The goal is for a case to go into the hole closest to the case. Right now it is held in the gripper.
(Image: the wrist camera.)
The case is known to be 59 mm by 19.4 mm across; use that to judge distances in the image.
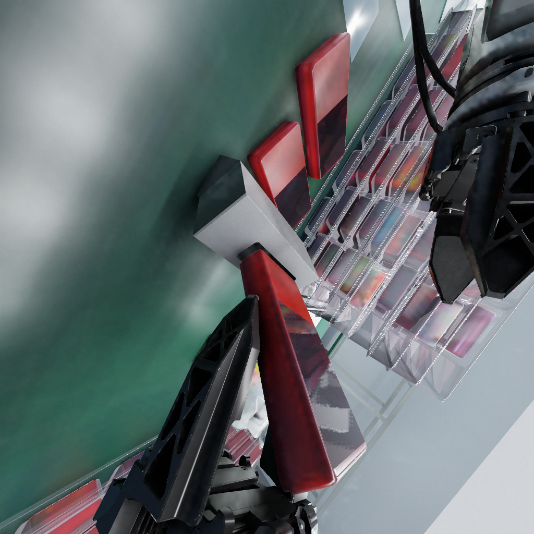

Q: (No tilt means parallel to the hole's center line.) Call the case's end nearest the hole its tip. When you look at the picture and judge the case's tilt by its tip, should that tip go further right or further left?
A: The tip should go further right.
